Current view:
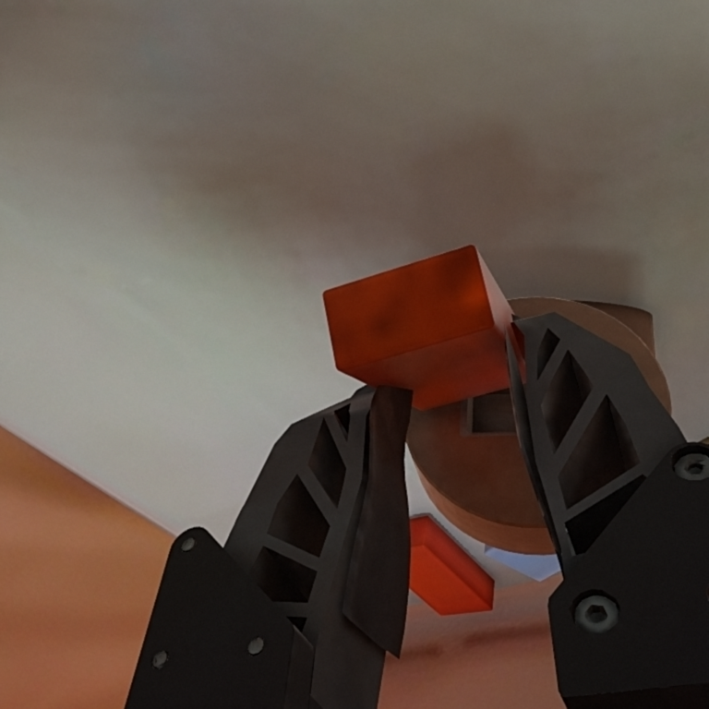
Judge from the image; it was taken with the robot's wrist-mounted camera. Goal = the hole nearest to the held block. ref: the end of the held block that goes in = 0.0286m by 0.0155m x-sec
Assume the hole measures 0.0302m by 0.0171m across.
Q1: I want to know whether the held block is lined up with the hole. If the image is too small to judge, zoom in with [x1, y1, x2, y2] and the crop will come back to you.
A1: [289, 50, 709, 470]
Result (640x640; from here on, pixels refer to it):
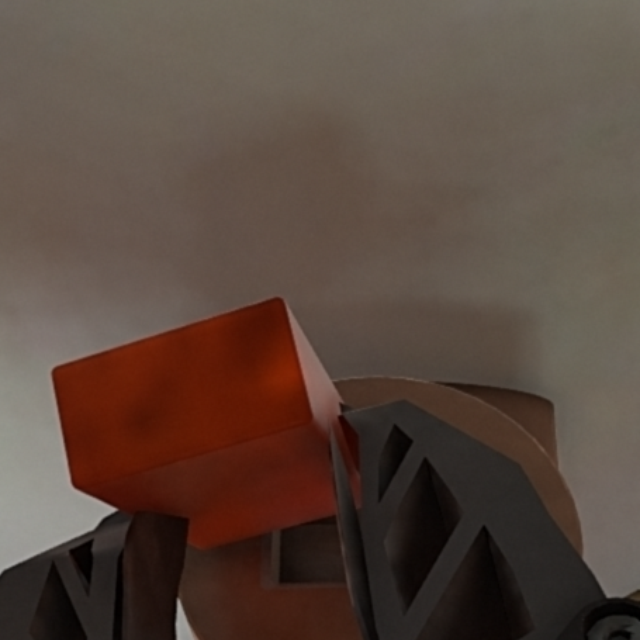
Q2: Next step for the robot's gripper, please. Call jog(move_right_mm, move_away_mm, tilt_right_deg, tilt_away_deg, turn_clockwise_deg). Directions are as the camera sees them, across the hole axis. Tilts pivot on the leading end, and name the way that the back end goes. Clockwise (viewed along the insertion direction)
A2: jog(13.2, -7.6, 7, 20, 12)
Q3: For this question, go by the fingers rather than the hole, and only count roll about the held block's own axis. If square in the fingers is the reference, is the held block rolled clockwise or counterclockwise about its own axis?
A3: counterclockwise
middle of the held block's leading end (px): (276, 483)
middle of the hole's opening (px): (368, 535)
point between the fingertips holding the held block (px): (240, 418)
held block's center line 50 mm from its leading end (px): (199, 407)
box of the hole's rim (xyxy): [270, 486, 471, 583]
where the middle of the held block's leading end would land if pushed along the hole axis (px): (280, 504)
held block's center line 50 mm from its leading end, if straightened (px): (237, 273)
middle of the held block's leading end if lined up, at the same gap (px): (366, 514)
